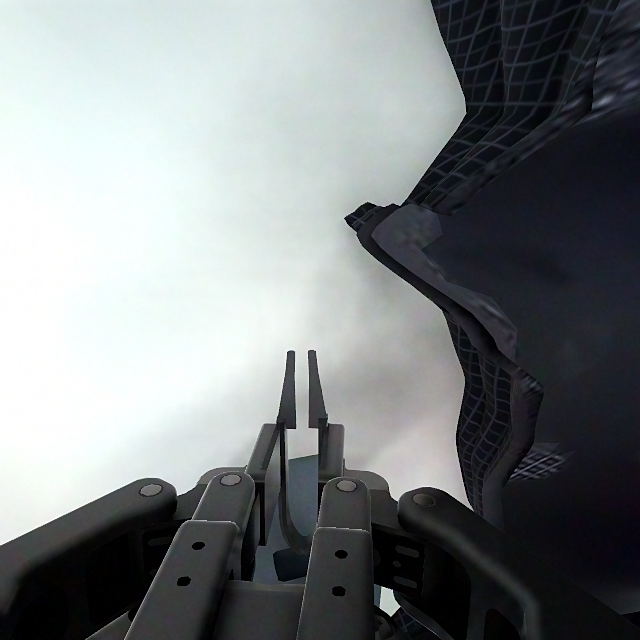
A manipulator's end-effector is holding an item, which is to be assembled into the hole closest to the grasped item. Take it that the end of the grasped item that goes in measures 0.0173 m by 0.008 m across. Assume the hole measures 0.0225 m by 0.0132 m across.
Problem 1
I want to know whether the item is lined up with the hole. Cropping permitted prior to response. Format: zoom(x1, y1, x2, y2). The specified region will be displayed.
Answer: zoom(230, 380, 480, 630)
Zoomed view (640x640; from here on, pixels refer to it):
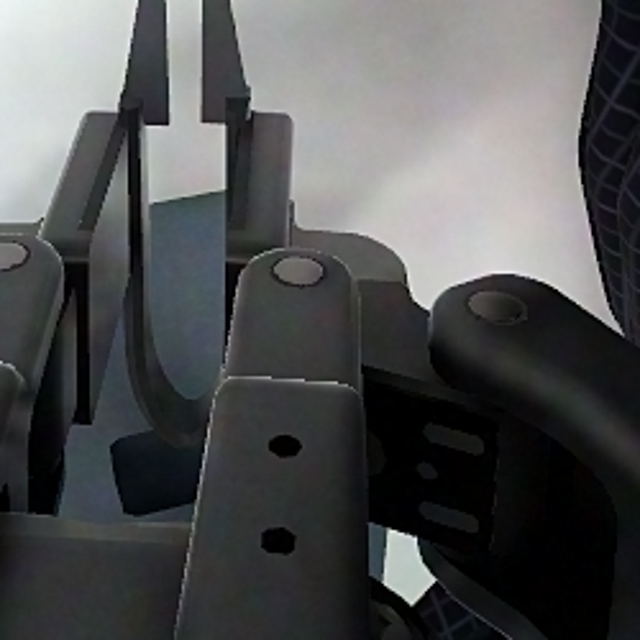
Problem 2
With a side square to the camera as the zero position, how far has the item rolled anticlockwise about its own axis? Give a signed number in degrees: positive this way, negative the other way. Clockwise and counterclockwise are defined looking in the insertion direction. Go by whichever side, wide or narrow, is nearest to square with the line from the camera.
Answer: -6
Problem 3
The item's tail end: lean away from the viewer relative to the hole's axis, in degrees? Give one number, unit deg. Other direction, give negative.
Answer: 9
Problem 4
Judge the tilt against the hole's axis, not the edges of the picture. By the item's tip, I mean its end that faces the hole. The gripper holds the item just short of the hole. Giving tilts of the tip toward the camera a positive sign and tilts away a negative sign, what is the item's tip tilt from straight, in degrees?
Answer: +9°
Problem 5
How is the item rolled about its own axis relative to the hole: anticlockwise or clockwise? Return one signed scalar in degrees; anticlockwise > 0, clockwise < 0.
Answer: -20
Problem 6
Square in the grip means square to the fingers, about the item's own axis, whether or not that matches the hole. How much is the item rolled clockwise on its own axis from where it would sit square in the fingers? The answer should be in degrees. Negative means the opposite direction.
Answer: 1
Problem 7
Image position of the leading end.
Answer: (189, 432)
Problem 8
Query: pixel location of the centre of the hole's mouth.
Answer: (190, 461)
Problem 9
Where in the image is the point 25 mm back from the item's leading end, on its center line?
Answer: (187, 281)
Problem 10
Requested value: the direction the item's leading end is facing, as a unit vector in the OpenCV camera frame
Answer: [0.00, 0.96, 0.27]
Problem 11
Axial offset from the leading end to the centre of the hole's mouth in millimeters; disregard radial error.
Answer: 6.3 mm
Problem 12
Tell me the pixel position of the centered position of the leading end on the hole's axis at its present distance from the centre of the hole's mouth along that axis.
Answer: (190, 430)
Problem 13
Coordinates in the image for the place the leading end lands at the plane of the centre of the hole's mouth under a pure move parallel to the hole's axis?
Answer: (189, 462)
